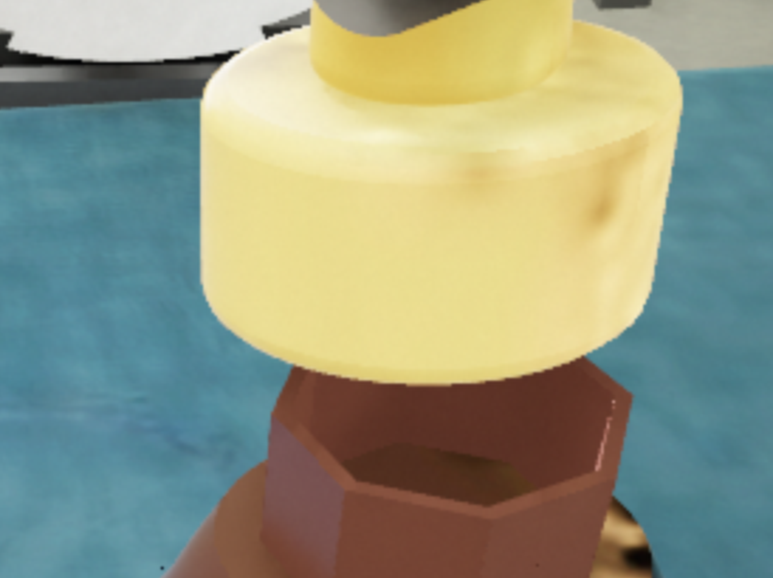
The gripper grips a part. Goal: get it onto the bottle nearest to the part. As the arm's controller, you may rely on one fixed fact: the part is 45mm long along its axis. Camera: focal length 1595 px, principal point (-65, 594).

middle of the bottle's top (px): (453, 404)
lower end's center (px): (417, 290)
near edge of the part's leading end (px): (395, 392)
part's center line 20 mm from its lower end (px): (436, 48)
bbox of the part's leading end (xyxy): [203, 207, 644, 393]
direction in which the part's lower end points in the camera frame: [0.10, 0.81, 0.58]
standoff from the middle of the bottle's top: 0.83 cm
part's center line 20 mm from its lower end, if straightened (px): (451, 61)
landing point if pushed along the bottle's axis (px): (405, 372)
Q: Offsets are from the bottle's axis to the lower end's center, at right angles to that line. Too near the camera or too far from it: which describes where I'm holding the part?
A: Too far from it.
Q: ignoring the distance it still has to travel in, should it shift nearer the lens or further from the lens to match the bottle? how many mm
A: nearer the lens, 3.7 mm
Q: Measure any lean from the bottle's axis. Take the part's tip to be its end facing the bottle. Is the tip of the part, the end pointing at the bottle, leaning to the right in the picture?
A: Yes
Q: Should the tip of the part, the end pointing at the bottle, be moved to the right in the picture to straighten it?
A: No
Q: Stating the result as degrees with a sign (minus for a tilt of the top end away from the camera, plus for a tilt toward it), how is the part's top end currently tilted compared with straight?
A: -7°
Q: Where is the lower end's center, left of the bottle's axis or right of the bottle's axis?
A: left
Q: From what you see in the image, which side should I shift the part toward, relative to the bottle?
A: The right
